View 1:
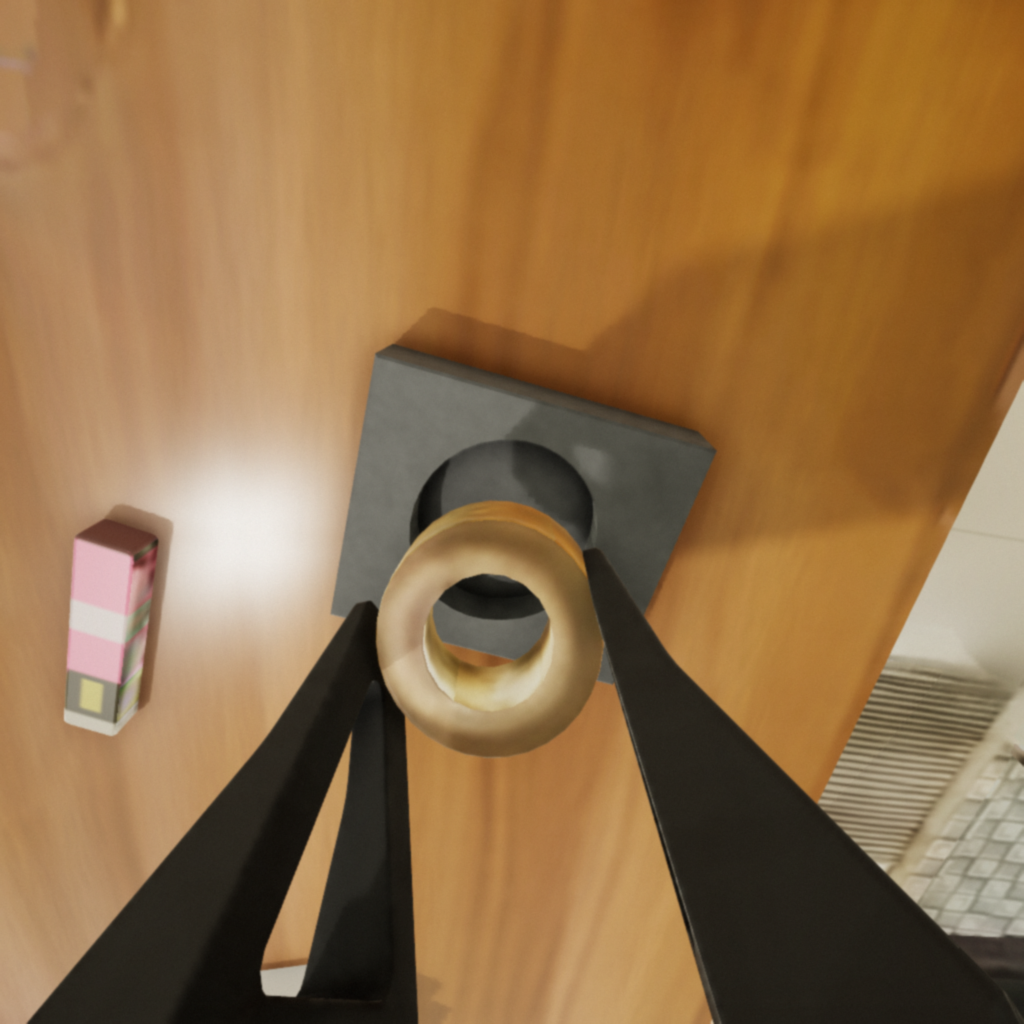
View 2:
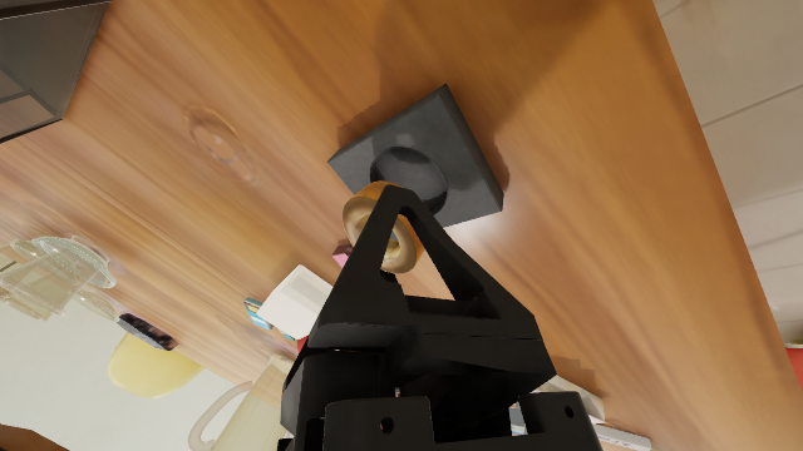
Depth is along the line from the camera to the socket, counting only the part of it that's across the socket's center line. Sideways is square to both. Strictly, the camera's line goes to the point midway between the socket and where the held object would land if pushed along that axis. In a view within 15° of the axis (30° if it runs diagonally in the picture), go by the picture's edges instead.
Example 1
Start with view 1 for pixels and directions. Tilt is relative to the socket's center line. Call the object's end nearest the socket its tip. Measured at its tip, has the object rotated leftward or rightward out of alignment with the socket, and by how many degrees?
Rightward, 4°
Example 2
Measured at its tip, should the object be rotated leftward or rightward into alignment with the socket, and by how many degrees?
Leftward, 4°
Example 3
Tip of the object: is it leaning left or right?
Right.
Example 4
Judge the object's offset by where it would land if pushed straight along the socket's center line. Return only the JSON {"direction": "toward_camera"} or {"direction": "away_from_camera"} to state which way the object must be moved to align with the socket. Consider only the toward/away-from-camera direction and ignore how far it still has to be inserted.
{"direction": "toward_camera"}
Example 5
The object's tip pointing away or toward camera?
away
